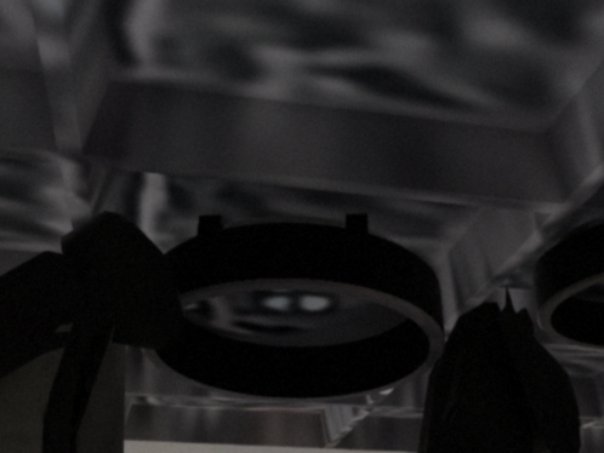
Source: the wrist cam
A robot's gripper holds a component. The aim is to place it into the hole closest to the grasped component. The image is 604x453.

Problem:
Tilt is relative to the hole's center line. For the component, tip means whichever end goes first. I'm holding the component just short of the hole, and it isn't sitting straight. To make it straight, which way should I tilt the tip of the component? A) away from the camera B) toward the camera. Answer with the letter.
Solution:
B

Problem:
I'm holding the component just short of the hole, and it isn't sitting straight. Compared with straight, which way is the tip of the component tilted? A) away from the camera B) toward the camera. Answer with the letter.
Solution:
A

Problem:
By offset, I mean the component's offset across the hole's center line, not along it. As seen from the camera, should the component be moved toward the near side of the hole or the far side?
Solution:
far

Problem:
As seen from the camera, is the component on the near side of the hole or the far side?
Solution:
near
